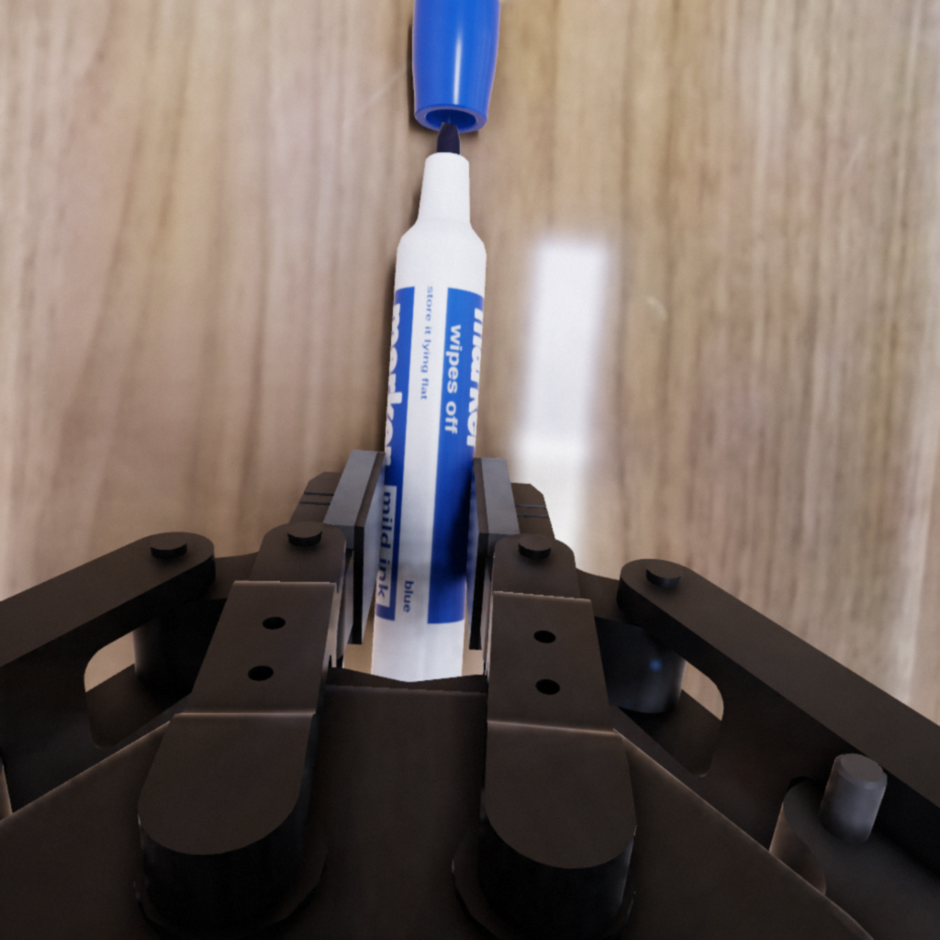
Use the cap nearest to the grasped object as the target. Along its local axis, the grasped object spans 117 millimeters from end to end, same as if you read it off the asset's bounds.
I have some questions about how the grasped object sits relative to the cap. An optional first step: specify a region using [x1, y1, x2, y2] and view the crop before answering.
[300, 30, 560, 290]
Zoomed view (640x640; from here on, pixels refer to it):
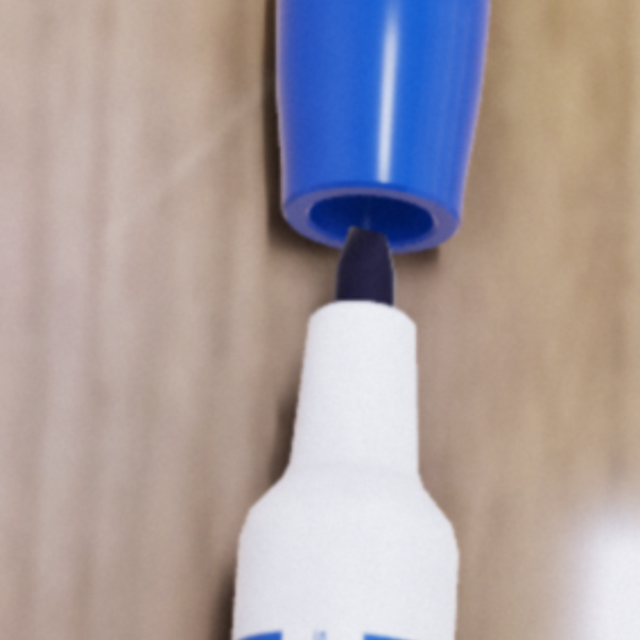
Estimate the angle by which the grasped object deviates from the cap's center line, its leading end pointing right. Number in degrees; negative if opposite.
0
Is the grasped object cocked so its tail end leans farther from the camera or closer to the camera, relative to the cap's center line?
closer
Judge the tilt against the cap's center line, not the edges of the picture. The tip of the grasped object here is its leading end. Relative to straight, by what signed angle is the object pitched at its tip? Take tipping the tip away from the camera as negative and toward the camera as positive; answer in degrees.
-4°
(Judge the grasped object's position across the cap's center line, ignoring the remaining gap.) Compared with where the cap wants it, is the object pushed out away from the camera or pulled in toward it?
Pulled in
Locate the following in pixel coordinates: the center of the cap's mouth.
[371, 221]
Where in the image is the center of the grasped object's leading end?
[362, 219]
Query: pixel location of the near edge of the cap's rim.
[372, 196]
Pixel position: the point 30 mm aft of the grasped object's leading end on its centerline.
[340, 582]
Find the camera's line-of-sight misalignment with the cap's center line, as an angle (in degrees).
69°
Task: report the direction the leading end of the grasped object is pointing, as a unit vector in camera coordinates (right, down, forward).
[0.06, -1.00, 0.01]
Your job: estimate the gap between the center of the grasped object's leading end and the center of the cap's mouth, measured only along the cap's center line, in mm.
2.1 mm
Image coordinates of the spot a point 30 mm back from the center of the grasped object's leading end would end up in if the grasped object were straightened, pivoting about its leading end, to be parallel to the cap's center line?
[341, 587]
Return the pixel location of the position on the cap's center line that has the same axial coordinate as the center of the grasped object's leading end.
[369, 246]
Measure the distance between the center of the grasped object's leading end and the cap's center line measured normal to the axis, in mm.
5.8 mm
